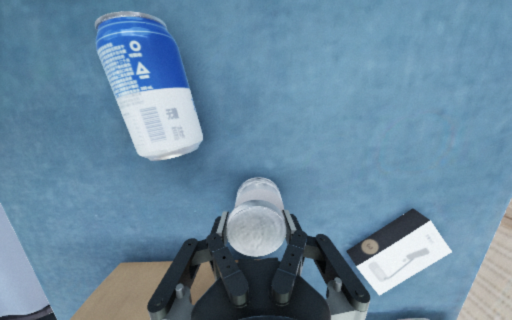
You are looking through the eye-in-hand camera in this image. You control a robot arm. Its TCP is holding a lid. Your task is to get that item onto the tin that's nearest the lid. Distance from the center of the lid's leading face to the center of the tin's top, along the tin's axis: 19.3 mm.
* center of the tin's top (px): (259, 211)
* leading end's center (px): (256, 225)
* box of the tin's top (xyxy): [234, 189, 284, 232]
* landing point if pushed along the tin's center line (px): (255, 214)
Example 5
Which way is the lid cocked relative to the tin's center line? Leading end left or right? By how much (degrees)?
1 degree left
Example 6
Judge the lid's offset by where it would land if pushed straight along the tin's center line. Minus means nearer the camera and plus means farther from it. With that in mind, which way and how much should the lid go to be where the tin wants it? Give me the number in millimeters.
-4 mm
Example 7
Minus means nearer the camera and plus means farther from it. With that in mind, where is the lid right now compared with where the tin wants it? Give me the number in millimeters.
+4 mm
